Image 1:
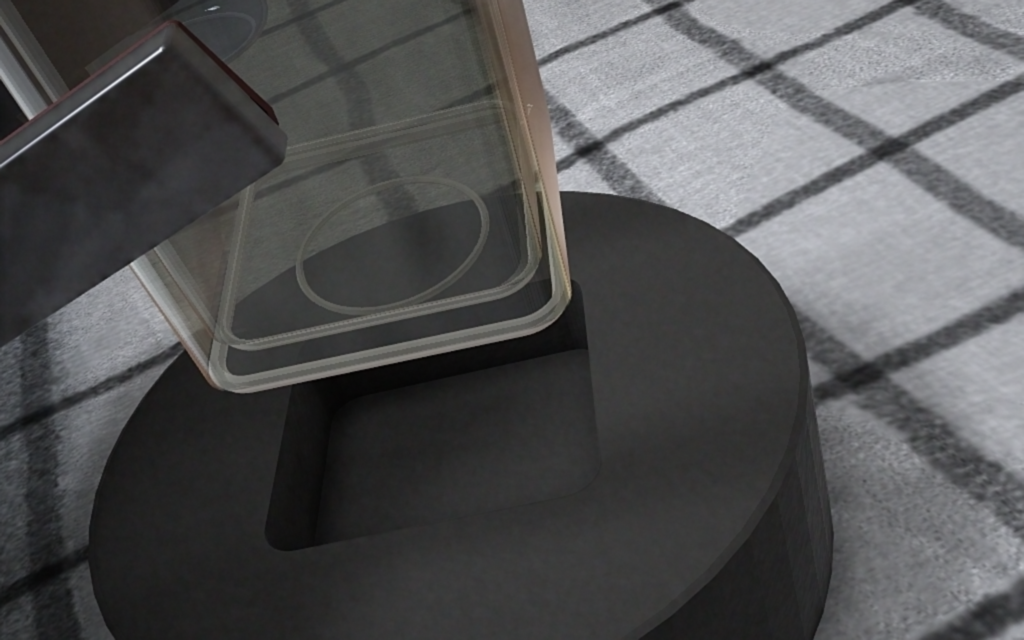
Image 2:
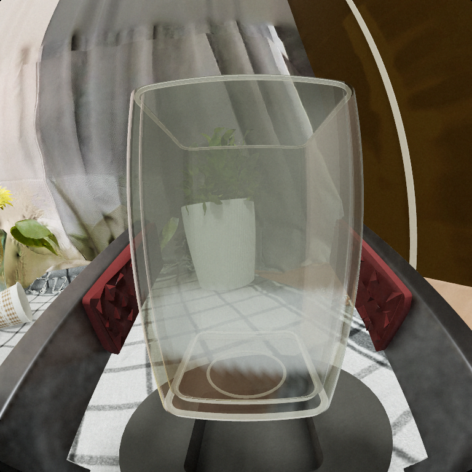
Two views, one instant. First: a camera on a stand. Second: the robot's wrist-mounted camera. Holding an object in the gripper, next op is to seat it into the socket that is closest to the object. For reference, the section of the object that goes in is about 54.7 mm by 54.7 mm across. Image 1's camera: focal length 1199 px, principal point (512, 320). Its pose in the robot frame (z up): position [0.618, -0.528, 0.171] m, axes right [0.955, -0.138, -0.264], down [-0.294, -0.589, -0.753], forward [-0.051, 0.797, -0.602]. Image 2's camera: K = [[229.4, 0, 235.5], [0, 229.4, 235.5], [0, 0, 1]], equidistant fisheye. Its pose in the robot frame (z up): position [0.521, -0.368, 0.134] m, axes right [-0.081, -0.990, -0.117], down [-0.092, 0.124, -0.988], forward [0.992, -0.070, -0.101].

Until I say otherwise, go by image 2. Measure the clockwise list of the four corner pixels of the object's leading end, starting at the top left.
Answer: (193, 338), (299, 337), (333, 415), (159, 415)

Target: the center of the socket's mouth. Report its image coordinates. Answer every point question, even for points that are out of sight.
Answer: (252, 427)

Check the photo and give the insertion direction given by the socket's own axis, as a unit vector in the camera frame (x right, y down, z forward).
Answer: [0.12, 0.99, 0.10]

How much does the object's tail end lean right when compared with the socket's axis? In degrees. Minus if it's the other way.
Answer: +5.7

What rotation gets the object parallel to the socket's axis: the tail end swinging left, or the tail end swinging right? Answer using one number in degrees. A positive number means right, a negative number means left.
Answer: -5.7

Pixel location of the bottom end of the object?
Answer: (246, 372)

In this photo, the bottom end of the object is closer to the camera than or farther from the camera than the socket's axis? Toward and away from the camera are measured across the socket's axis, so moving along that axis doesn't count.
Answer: farther

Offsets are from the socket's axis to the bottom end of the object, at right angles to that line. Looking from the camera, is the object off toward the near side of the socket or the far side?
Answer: Far side

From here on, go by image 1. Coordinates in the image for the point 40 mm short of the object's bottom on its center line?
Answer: (300, 21)

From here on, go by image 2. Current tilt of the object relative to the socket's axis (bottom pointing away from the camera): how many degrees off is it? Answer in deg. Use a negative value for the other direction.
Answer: -0.9

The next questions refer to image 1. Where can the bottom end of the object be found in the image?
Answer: (392, 244)

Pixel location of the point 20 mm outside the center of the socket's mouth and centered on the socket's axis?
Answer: (395, 314)

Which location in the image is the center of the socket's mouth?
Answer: (433, 402)

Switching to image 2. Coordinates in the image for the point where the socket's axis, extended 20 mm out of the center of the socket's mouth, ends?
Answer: (248, 401)

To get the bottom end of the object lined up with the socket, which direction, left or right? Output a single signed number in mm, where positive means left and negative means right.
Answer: +1

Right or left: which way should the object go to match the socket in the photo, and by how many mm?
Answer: Left, 1 mm

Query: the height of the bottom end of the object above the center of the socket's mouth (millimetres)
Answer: 33 mm

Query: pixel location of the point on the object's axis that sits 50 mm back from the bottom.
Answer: (245, 246)

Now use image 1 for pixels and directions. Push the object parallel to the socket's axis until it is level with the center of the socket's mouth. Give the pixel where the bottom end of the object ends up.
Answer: (455, 398)

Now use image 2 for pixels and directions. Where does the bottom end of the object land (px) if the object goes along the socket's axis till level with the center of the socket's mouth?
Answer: (253, 421)
